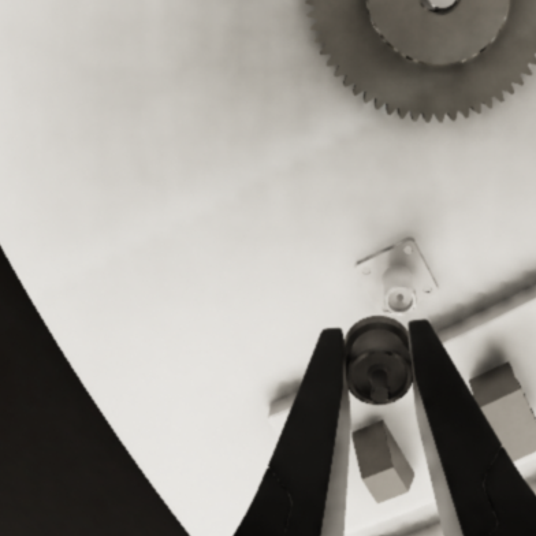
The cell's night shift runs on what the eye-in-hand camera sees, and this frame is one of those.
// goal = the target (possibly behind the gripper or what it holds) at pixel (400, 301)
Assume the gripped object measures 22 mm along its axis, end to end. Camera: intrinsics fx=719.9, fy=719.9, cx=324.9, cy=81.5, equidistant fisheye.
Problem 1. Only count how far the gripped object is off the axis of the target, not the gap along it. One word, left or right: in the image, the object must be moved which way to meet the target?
right
